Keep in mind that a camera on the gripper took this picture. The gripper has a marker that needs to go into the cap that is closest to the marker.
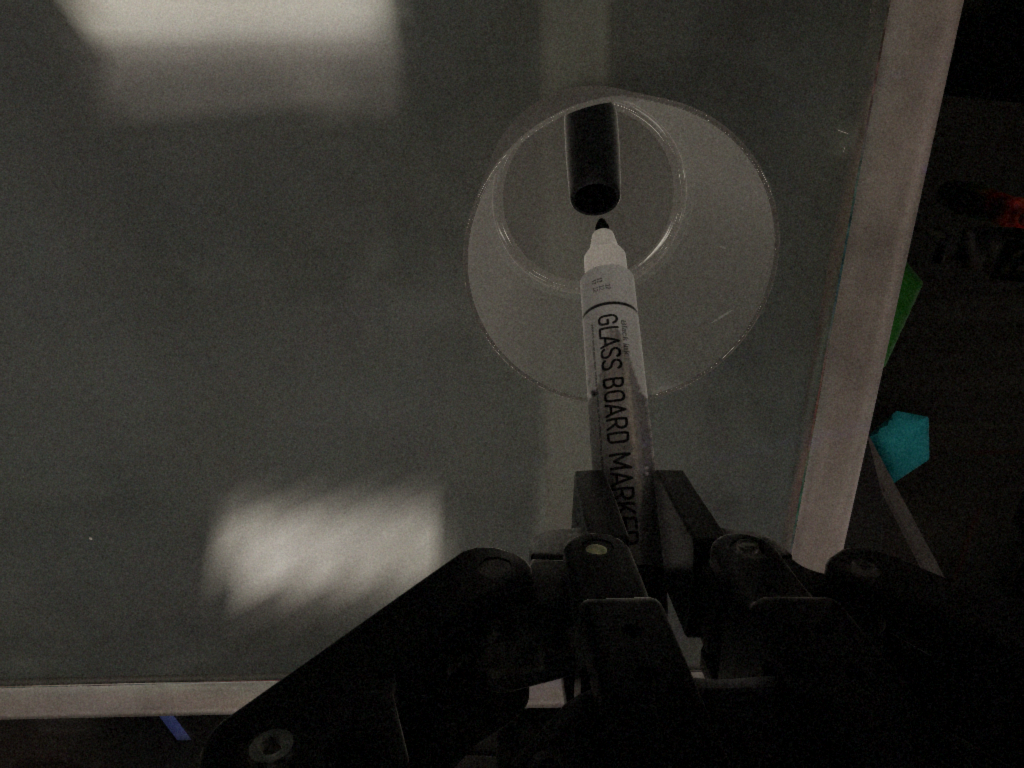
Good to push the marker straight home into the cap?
Yes. It's lined up and straight, so push it straight in.

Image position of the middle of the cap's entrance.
(595, 199)

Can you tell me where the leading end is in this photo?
(601, 219)

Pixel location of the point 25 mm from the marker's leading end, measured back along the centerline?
(607, 283)

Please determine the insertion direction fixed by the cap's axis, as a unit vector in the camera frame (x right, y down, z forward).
[0.01, -0.88, 0.47]

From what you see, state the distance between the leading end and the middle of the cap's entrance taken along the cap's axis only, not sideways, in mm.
9

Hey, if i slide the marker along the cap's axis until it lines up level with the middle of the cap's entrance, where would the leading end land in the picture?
(599, 197)

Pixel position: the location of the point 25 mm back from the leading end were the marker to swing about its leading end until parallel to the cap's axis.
(605, 285)

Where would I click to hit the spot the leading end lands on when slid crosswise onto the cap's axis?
(596, 221)
